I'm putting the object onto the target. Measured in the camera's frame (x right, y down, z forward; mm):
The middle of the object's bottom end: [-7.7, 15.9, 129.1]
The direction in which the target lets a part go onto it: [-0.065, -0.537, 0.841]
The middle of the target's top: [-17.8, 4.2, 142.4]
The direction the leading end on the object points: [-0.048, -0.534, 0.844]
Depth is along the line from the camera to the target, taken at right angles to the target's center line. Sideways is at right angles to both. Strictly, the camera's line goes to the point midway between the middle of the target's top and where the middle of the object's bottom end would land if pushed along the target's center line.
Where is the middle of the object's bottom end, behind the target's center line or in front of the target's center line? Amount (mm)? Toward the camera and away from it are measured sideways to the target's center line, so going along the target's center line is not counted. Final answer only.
2.0 mm behind

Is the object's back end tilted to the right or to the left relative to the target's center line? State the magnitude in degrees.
1 degree left

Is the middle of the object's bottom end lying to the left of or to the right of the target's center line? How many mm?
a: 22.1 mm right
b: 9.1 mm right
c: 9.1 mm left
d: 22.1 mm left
b
